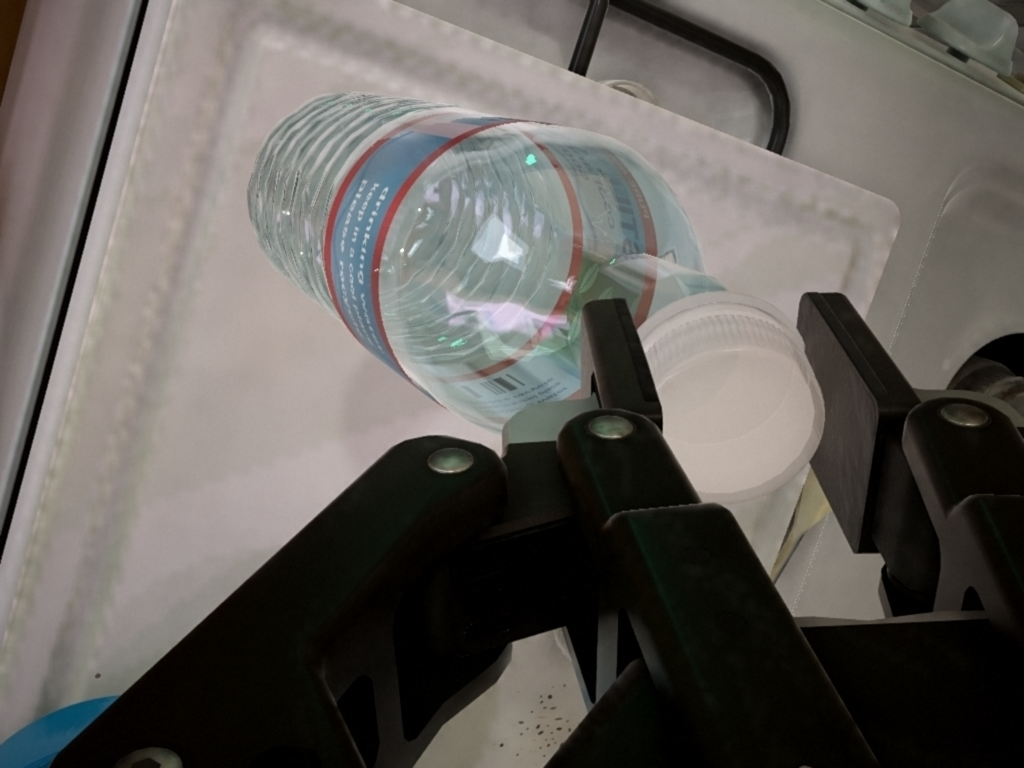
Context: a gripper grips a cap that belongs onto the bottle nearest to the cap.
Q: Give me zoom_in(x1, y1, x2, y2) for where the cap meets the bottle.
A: zoom_in(470, 190, 860, 580)
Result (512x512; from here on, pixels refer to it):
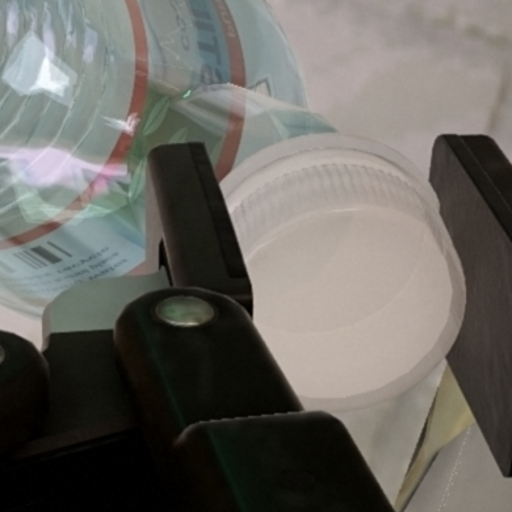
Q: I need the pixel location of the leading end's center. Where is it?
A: (317, 245)
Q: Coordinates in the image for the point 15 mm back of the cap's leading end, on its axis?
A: (342, 316)
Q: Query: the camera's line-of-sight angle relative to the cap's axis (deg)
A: 32 degrees
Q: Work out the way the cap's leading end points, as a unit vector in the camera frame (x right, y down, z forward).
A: [-0.02, -0.51, 0.86]
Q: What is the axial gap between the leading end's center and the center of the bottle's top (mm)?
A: 16 mm
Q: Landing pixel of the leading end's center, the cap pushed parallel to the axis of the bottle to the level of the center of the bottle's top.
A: (245, 212)
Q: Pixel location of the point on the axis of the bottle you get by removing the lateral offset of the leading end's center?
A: (349, 238)
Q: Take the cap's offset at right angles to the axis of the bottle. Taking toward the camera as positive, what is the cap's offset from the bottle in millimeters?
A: 4 mm
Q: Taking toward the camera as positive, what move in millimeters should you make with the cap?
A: -4 mm
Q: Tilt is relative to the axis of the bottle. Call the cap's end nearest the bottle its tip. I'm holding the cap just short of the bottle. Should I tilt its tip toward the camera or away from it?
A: Toward the camera.
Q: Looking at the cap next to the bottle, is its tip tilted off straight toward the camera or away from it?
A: Its tip is tilted off away from the camera.
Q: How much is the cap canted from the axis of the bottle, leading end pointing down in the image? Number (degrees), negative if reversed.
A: -22
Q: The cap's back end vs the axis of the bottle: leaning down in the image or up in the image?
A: down
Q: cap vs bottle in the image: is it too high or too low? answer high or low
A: low
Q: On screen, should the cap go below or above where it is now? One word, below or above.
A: above
